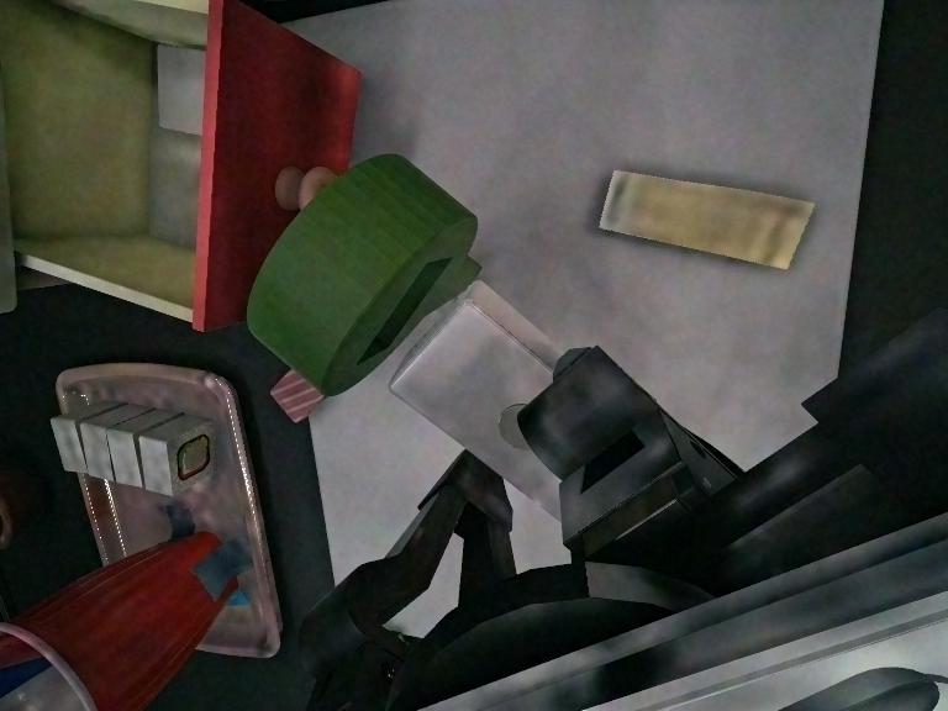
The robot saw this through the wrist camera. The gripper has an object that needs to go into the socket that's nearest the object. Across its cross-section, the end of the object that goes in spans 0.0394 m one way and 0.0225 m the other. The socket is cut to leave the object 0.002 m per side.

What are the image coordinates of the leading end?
x=430, y=330

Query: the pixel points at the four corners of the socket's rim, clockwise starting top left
x=427, y=262, x=454, y=256, x=388, y=347, x=354, y=366

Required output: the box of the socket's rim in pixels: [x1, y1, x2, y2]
[354, 256, 454, 366]

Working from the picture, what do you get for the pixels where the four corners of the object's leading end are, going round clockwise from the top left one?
x=476, y=275, x=466, y=297, x=384, y=388, x=402, y=357

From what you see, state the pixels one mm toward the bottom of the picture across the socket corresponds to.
2.9

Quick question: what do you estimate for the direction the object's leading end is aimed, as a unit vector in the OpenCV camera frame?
[-0.76, -0.63, -0.19]

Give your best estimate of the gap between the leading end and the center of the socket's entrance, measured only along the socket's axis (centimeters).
1.3 cm

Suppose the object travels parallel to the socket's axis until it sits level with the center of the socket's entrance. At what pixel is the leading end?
x=397, y=302

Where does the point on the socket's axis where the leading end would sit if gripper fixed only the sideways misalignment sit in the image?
x=435, y=335

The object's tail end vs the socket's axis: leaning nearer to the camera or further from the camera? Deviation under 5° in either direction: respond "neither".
Further

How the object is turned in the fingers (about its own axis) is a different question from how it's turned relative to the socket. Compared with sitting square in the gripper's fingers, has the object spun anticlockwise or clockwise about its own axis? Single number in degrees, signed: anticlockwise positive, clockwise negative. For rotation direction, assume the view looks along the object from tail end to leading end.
1

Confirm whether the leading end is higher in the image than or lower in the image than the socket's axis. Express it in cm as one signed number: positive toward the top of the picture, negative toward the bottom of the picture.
0.0

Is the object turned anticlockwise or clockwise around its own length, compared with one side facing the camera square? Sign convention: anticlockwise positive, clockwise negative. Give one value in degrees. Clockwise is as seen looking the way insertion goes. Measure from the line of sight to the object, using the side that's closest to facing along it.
24

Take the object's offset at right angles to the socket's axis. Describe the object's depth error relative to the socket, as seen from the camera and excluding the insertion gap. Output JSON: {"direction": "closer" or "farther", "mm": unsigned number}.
{"direction": "closer", "mm": 16}

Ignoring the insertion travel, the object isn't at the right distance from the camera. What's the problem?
It's too close to the camera.
